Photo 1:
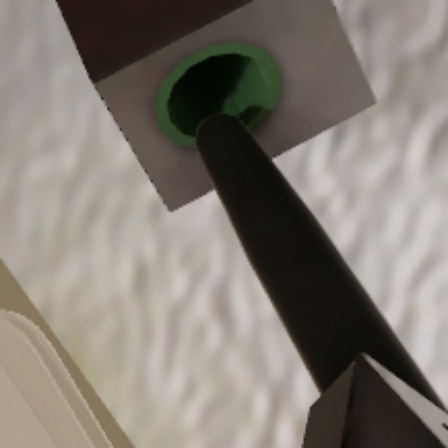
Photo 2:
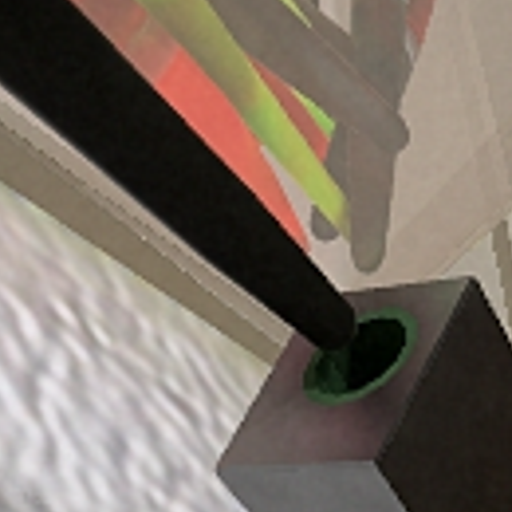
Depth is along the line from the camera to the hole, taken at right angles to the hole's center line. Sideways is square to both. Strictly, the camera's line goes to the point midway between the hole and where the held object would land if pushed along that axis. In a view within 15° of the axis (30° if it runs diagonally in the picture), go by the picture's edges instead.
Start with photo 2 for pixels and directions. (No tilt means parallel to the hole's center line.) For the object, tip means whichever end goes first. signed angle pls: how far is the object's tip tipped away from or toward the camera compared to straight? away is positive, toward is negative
-8.6°

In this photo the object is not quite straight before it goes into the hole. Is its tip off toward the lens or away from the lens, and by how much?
Toward the lens, 8.6°

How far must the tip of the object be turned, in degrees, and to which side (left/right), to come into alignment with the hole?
13.3 degrees, left

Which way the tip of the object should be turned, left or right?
It should be turned to the left.

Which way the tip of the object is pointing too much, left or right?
It points too much to the right.

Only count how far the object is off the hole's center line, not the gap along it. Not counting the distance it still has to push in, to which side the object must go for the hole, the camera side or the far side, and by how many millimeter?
To the camera side, 2.9 mm.
